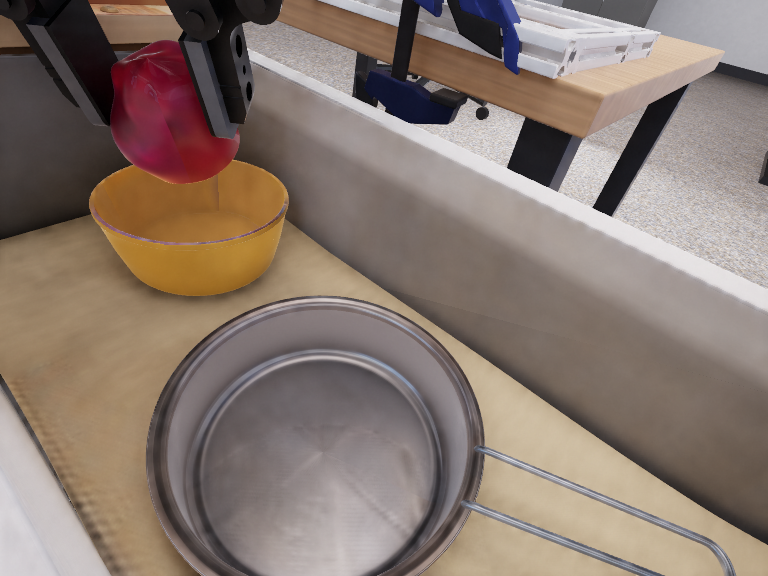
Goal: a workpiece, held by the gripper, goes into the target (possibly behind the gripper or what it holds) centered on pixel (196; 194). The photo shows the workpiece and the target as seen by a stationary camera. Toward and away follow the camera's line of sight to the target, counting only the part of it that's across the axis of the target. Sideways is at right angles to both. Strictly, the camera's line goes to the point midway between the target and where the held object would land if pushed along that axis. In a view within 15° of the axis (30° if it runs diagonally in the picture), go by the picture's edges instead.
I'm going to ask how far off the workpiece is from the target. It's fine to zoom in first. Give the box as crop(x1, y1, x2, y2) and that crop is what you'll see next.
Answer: crop(40, 0, 390, 350)
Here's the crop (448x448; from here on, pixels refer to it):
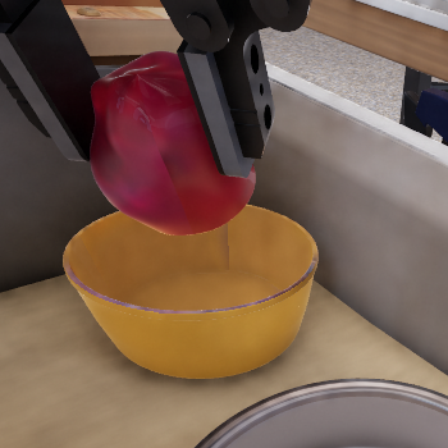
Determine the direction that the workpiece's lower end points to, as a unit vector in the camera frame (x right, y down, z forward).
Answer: [-0.19, 0.29, 0.94]
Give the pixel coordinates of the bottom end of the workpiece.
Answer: [186, 178]
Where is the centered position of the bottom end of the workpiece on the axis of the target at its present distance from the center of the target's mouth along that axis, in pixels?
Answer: [189, 177]
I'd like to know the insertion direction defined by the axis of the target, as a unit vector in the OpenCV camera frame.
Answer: [-0.16, 0.75, 0.64]
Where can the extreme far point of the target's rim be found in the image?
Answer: [192, 201]
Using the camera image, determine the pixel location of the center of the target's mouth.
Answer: [199, 249]
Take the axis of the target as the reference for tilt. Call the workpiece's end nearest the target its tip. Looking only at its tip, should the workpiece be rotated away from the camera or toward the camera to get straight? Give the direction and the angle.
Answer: Toward the camera, 31.3°
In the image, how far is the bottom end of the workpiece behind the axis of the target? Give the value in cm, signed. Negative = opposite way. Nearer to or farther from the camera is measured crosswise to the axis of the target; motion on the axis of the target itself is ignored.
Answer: -0.08
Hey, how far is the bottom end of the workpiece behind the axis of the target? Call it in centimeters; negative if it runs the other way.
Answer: -0.08
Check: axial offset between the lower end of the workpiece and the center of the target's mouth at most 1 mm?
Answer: no
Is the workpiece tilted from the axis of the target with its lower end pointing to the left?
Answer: no
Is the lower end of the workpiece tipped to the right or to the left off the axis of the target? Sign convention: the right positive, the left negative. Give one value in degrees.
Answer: 8.5
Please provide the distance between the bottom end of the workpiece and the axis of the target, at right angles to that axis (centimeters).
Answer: 0.13 cm
